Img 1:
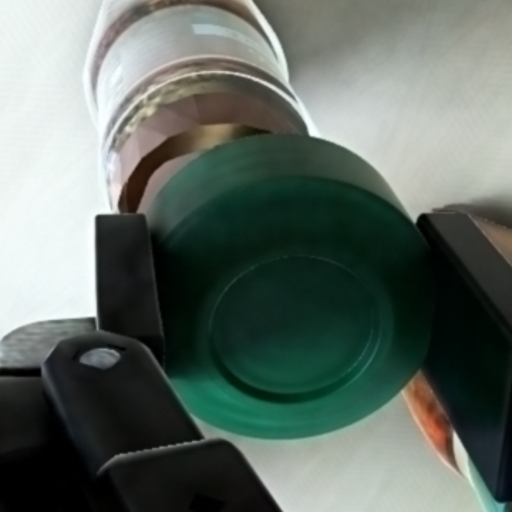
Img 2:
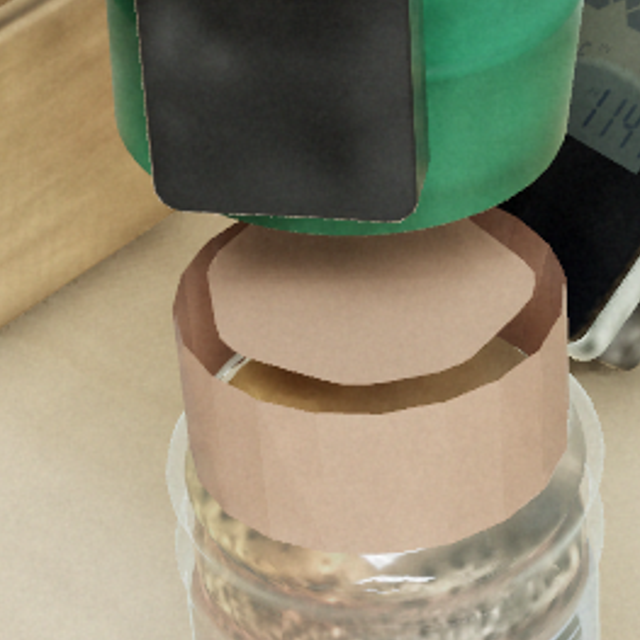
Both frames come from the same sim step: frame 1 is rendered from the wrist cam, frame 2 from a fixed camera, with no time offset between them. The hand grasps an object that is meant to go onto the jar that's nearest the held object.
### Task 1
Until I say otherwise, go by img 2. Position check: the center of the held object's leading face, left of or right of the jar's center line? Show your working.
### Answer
Leading end at x=340, y=109, jar at x=364, y=281
Gap along the axis ≈ 14.9 mm
Pushed straight on, it lands at x=351, y=245
Its miss has a component of 11.0 px left
Scale that way ≈ 10.97 px/mm
Offset = 11.0 / 10.97 = 1.0 mm
Answer: left
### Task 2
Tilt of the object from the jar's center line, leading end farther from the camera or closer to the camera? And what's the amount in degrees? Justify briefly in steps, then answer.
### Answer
Leading end at x=340, y=109
10 mm back along its center line: x=343, y=12
If it were straight, that would be at x=333, y=12
The difference has a component of 0.5 px closer to the camera
At about 5.74 px/mm, that's 0.5 / 5.74 = 0.1 mm
Its rear end leans asin(0.1 / 10) = 1° that way, so its leading end points farther from the camera
Answer: 1 deg farther
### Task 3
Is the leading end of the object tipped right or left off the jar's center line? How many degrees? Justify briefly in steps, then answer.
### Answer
Leading end at x=340, y=109
10 mm back along its center line: x=343, y=12
If it were straight, that would be at x=333, y=12
The difference has a component of 10.1 px right
At about 11.5 px/mm, that's 10.1 / 11.5 = 0.9 mm
Its rear end leans asin(0.9 / 10) = 5° that way, so its leading end points left
Answer: 5 deg left
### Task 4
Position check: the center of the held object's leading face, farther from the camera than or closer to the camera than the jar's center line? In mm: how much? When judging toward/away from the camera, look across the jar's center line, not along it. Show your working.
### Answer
Img 2: leading end at x=340, y=109, jar at x=364, y=281
Img 1: leading end at x=271, y=256, jar at x=222, y=229
Let g be the gap along the axis, d the offset away from img 2's camera, and s the offset to the right in img 2
s ≈ -1.0 mm
In img 2 it looks 15.5 mm out along the axis: 0.81 g + 0.58 d = 15.5
In img 1 it looks 5.9 mm across the axis (right is positive): 1.0 d - 0.05 s = 5.9
Solving: g = 14.9 mm, d = 5.9 mm
Answer: 5.9 mm farther
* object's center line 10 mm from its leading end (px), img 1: x=282, y=293
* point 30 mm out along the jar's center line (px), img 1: x=246, y=320
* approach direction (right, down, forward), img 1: [-0.01, -0.27, 0.96]
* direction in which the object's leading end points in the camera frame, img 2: [-0.01, 0.82, 0.57]
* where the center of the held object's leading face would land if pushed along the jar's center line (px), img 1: x=257, y=216
